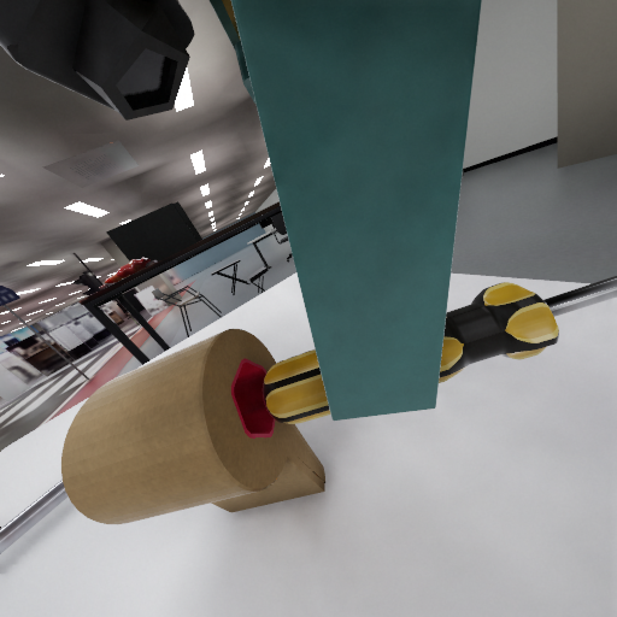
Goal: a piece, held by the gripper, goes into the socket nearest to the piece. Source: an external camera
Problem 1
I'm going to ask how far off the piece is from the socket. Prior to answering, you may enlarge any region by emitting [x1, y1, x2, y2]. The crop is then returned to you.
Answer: [210, 230, 530, 550]
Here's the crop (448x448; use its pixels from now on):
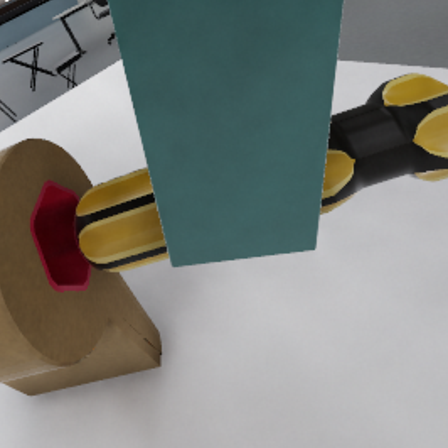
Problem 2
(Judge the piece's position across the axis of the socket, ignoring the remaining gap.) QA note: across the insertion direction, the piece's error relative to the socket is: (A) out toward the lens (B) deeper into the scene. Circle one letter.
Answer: B
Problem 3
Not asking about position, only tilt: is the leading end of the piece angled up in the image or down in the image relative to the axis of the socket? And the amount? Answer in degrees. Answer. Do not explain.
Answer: 1° up
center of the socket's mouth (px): [66, 233]
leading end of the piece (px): [82, 235]
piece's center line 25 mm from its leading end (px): [179, 204]
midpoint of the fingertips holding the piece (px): [219, 186]
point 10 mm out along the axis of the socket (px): [103, 221]
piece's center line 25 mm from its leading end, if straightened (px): [178, 203]
